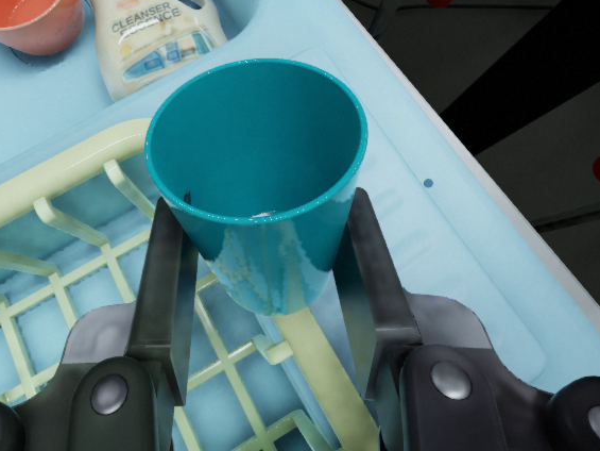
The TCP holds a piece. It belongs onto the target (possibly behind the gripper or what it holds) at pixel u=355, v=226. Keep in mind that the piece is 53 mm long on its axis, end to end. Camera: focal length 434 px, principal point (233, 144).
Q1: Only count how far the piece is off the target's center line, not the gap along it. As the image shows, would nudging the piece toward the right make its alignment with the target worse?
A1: No
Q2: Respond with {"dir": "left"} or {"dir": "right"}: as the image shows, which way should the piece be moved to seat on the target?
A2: {"dir": "right"}
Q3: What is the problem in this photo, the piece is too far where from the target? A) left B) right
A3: A
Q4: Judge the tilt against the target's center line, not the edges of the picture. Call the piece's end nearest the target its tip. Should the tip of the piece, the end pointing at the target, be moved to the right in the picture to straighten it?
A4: No
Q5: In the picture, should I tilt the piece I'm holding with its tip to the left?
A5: Yes
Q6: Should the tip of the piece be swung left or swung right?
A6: It should be swung left.
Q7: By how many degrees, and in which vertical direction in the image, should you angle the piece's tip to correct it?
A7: 22.6° up
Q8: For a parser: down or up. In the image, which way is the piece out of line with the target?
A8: down
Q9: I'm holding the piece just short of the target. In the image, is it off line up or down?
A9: down
